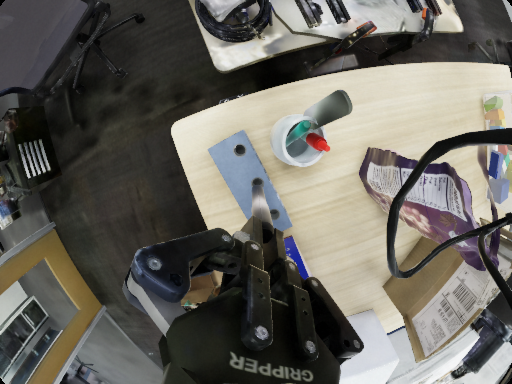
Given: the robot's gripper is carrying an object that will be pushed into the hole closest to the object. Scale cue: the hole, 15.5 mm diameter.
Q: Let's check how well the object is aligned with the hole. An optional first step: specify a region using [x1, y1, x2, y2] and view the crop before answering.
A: [200, 120, 300, 220]
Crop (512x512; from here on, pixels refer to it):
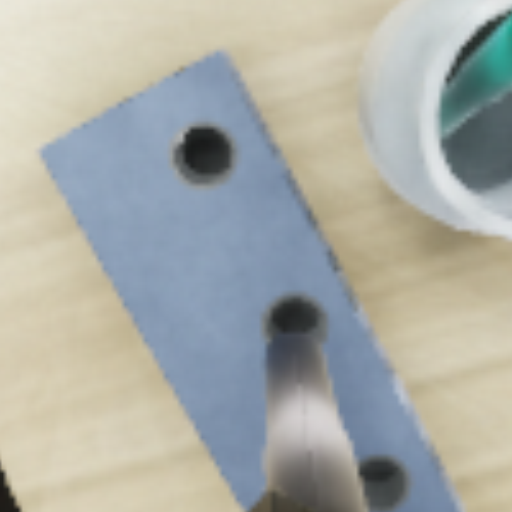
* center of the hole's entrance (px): x=295, y=326
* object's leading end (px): x=293, y=359
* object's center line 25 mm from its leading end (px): x=298, y=391
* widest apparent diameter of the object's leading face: 61 px
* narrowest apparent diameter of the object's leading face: 58 px
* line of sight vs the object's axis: 17°
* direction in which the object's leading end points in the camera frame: [-0.04, -0.30, 0.95]
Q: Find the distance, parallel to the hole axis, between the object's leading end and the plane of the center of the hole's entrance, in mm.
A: Unclear from nearly end-on: about 14 to 45 mm. A side view would help.
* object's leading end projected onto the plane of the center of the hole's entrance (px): x=294, y=326
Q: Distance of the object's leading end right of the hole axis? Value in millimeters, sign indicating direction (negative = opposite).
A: -0.2
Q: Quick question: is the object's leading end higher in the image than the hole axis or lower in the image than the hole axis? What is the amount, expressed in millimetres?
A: 0.0 mm
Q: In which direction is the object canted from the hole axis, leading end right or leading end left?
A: left
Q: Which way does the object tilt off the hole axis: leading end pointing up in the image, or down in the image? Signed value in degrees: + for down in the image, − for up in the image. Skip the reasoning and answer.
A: 0
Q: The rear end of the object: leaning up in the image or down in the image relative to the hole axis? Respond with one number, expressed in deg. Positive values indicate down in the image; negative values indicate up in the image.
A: 0
